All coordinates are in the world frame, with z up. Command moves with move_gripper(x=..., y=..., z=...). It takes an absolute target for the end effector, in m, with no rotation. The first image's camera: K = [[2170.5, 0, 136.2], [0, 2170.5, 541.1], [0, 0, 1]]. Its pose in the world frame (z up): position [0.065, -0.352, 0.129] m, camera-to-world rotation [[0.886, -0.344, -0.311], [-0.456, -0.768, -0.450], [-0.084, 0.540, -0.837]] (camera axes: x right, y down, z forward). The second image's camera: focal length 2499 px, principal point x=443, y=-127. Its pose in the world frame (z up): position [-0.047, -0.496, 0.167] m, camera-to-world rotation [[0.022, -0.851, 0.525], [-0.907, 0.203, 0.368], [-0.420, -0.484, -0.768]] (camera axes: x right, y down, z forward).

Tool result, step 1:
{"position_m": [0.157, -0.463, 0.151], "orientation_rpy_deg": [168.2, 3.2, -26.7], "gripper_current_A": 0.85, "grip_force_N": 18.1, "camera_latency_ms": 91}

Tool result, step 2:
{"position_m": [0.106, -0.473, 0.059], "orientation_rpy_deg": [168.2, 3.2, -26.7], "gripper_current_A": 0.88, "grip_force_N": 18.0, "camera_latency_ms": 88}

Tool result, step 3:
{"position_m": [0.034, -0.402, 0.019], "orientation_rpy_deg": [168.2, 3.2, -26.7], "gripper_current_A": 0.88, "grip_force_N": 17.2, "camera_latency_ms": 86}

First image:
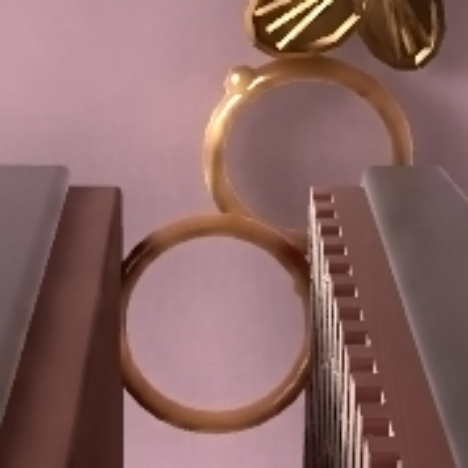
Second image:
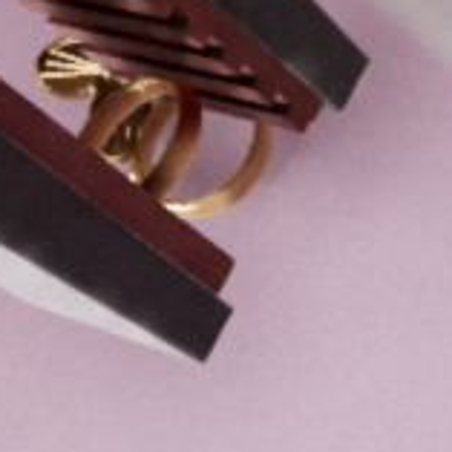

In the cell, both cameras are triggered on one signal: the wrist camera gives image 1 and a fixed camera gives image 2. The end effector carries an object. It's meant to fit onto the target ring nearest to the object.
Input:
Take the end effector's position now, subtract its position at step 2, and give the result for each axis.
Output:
[-0.072, 0.071, -0.040]
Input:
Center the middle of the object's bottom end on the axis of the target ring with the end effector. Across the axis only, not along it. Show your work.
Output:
Now at [0.034, -0.402, 0.019]
Move by [0.006, 0.003, 0.000]
x: 0.034 + 0.006 = 0.040
y: -0.402 + 0.003 = -0.399
z: 0.019 + 0.000 = 0.019
So: move_gripper(x=0.040, y=-0.399, z=0.019)
